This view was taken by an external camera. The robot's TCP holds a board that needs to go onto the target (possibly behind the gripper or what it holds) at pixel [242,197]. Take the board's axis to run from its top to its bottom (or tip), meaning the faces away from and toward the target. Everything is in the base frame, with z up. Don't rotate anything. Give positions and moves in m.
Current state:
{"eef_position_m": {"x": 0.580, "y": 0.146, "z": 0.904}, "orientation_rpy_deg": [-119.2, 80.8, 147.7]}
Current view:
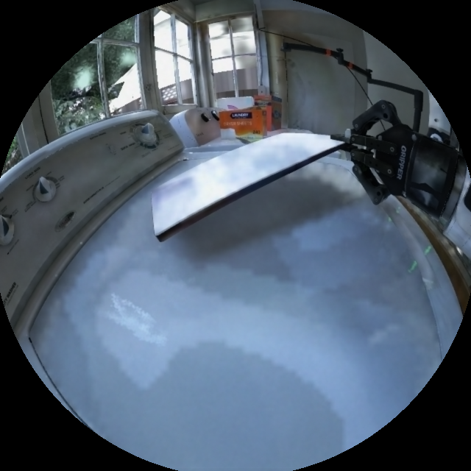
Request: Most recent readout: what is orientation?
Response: [-119.2, 80.8, 147.7]
